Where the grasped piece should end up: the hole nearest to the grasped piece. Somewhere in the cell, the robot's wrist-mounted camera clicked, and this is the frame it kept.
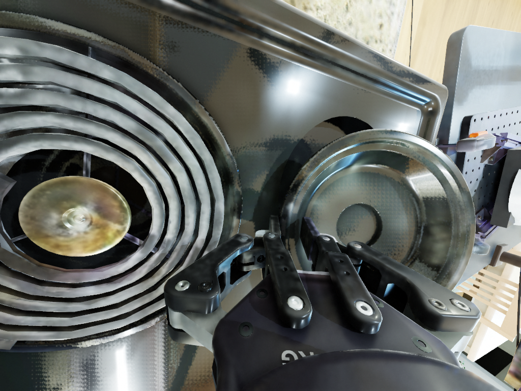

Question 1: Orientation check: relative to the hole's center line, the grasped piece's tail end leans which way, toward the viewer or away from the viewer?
Toward
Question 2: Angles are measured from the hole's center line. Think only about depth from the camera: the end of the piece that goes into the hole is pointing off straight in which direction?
Away from the camera
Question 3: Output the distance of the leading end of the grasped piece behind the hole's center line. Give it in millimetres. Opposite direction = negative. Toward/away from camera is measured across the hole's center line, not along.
+8.9
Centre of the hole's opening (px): (339, 191)
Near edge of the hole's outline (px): (282, 169)
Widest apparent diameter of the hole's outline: 143 px
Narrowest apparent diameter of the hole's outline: 105 px
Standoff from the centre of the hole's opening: 30.4 mm
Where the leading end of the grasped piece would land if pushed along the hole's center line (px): (335, 216)
